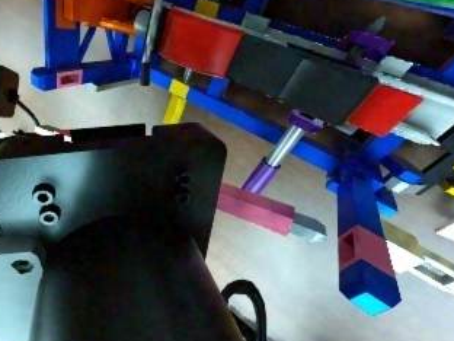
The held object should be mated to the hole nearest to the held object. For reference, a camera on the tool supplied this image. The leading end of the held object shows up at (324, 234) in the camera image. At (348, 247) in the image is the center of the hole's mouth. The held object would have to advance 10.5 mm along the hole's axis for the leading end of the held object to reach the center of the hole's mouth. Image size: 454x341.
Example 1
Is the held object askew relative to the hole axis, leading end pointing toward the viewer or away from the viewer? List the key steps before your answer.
If it were straight, the held object would be seen about 71° from end-on
It's seen about 78° from end-on
Its rear end leans 78 - 71 = 7° away from the viewer, so its leading end points toward the viewer
Answer: Toward
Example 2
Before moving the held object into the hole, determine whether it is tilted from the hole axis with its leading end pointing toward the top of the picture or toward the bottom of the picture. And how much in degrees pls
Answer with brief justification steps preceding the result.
Leading end at (324, 234)
50 mm back along its center line: (215, 193)
If it were straight, that would be at (224, 173)
The difference has a component of 22.2 px toward the bottom of the picture
At about 1.86 px/mm, that's 22.2 / 1.86 = 11.9 mm
Its rear end leans asin(11.9 / 50) = 14° that way, so its leading end points toward the top of the picture
Answer: Up, 14 deg
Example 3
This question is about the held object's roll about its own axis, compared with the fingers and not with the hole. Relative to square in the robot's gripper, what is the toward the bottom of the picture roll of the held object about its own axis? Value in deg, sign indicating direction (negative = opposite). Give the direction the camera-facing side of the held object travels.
-10
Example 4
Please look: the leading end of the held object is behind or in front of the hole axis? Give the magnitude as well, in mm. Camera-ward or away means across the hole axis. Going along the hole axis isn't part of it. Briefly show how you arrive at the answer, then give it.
Leading end at (324, 234), hole at (348, 247)
Gap along the axis ≈ 10.5 mm
Pushed straight in, it lands at (350, 249)
Its miss has a component of 3.2 px toward the viewer
Scale that way ≈ 1.21 px/mm
Offset = 3.2 / 1.21 = 2.6 mm
Answer: In front, 2.6 mm
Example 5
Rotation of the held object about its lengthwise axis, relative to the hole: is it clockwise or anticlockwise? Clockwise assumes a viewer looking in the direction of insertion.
Anticlockwise
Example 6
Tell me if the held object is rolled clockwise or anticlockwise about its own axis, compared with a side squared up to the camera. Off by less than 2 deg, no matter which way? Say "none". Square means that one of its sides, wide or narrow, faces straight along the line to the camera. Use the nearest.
Clockwise
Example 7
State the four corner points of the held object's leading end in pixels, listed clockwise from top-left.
(326, 224), (327, 236), (323, 244), (322, 232)
